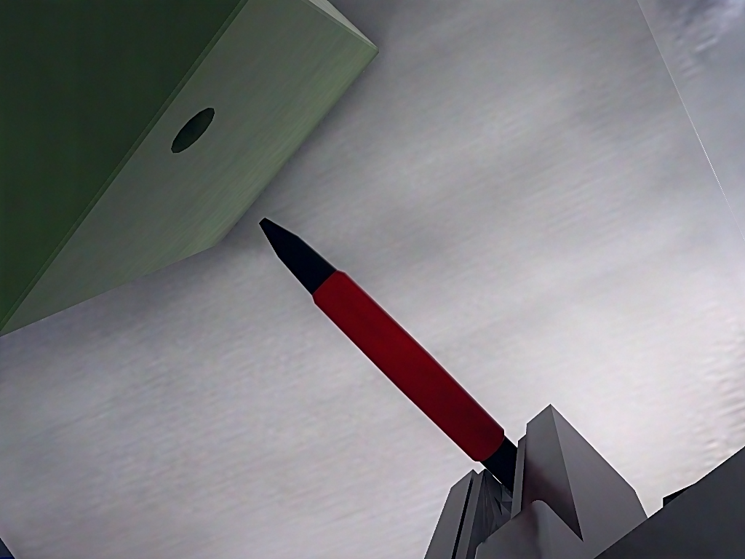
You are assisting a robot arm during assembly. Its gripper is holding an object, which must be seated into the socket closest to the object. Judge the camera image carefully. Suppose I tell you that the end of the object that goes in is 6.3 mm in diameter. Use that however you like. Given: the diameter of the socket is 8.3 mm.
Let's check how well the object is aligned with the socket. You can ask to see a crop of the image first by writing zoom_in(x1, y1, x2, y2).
zoom_in(0, 30, 450, 480)
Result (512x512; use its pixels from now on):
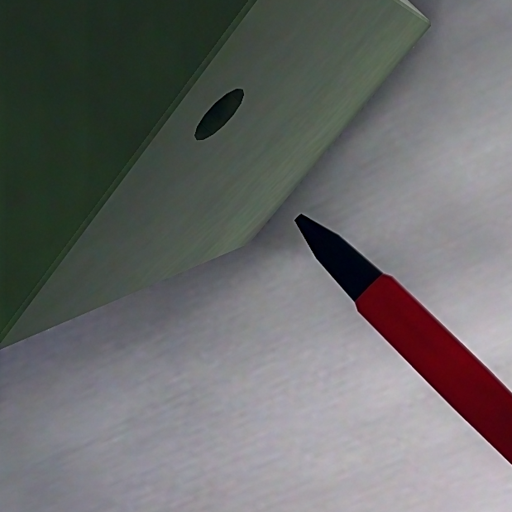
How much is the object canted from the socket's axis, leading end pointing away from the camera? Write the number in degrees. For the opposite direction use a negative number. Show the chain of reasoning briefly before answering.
Leading end at (298, 217)
30 mm back along its center line: (475, 393)
If it were straight, that would be at (480, 387)
The difference has a component of 0.9 px closer to the camera
At about 1.42 px/mm, that's 0.9 / 1.42 = 0.6 mm
Its back end leans asin(0.6 / 30) = 1° that way, so its leading end points farther from the camera
So: 1
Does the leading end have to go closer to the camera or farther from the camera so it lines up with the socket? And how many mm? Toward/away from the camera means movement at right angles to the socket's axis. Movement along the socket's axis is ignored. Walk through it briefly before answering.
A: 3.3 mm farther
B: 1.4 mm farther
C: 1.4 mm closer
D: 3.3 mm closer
Leading end at (298, 217), socket at (219, 114)
Gap along the axis ≈ 15.6 mm
Pushed straight in, it lands at (202, 127)
Its miss has a component of 3.8 px closer to the camera
Scale that way ≈ 2.69 px/mm
Offset = 3.8 / 2.69 = 1.4 mm
So: B
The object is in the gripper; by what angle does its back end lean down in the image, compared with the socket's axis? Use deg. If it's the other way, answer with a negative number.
2
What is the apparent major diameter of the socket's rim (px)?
68
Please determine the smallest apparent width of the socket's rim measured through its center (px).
22
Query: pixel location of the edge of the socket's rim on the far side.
(227, 122)
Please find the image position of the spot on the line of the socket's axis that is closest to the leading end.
(314, 202)
